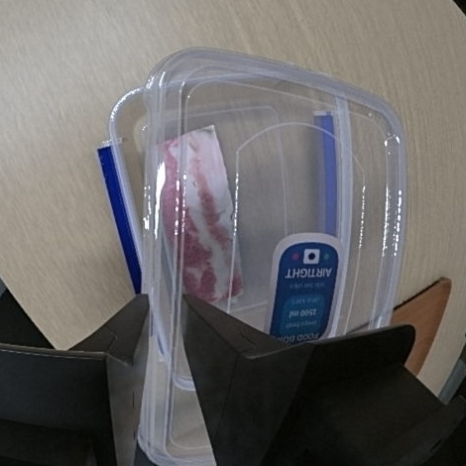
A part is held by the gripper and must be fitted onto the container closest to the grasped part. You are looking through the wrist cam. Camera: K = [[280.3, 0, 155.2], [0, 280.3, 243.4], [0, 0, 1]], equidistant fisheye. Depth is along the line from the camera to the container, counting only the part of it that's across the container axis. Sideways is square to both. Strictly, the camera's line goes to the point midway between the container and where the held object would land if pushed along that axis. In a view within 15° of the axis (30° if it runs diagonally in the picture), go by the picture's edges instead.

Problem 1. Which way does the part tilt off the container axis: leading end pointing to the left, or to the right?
Left
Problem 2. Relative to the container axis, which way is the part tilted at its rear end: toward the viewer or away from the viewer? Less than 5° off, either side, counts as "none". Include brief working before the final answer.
Leading end at (289, 288)
10 mm back along its center line: (299, 294)
If it were straight, that would be at (298, 299)
The difference has a component of 2.4 px toward the viewer
At about 1.51 px/mm, that's 2.4 / 1.51 = 1.6 mm
Its rear end leans asin(1.6 / 10) = 9° that way, so its leading end points away from the viewer
=> Toward
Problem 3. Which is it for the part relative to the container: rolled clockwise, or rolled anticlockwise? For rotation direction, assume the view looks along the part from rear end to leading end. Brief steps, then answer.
Across its leading end, its midline runs from (252, 444) to (292, 74)
Matched to the container, that would run from (288, 433) to (245, 69)
So it's rolled about 14° clockwise
=> Clockwise
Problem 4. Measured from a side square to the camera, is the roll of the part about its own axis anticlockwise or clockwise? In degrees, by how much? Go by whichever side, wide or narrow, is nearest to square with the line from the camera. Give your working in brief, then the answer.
Across its leading end, its midline runs from (252, 444) to (292, 74)
Square to the camera, that would run from (181, 442) to (361, 113)
So it's rolled about 26° anticlockwise
=> 26° anticlockwise
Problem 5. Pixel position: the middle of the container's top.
(261, 262)
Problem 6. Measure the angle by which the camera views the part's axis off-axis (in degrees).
35
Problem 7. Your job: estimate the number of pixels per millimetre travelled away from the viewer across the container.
1.4
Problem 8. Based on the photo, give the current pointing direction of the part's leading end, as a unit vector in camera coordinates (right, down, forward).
[-0.07, -0.14, 0.99]
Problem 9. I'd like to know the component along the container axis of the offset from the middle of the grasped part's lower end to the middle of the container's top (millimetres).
30.4
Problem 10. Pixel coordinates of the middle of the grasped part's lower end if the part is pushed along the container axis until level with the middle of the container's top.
(265, 260)
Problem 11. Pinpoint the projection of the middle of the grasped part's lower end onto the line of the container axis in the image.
(284, 290)
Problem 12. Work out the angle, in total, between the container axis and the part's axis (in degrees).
15
